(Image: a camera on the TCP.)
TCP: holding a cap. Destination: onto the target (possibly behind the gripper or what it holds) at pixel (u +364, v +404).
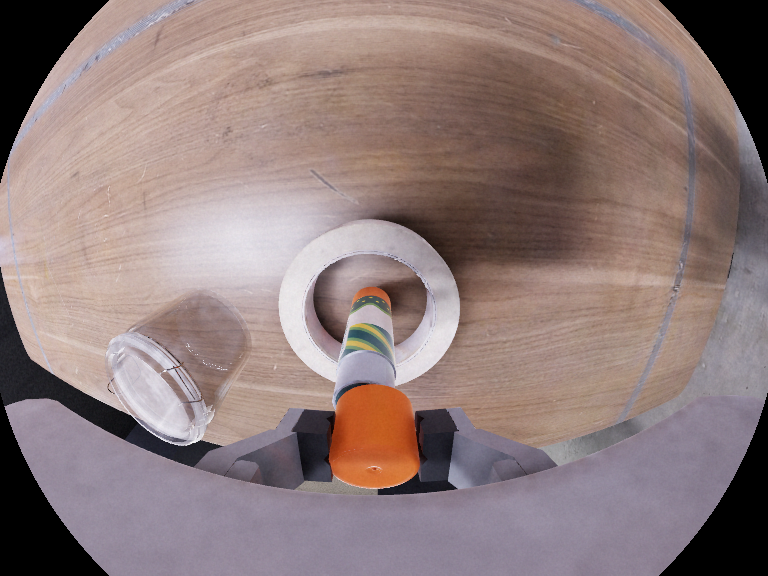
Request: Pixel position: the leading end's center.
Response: [374, 411]
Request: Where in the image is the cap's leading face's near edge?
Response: [376, 384]
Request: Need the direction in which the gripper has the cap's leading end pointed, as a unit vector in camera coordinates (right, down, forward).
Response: [-0.02, -0.37, 0.93]
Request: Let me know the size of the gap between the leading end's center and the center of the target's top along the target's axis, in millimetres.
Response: 8.2 mm
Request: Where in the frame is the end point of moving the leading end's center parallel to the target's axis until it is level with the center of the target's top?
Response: [374, 396]
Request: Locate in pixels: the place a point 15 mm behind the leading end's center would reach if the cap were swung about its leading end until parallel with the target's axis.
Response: [373, 445]
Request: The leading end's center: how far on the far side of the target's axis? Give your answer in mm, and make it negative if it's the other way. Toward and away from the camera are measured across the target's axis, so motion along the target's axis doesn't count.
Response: -4.7
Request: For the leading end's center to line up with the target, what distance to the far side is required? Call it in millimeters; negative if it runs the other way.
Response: +4.7
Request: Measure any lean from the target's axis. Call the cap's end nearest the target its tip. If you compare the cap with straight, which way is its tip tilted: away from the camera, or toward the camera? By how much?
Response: Toward the camera, 1.9 degrees
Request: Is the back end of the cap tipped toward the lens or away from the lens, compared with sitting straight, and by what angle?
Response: Away from the lens, 1.9°
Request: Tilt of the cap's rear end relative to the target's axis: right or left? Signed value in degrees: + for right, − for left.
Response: +0.9
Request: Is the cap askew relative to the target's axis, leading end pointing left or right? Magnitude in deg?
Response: Left, 0.9 deg
